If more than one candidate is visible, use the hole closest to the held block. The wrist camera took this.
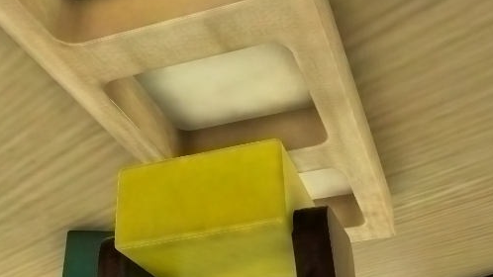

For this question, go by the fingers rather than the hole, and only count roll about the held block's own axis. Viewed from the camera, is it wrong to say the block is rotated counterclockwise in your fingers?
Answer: Yes

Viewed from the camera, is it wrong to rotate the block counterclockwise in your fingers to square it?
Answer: No

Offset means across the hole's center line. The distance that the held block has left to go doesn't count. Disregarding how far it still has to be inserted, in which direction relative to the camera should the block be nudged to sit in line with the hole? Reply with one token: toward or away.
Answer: away
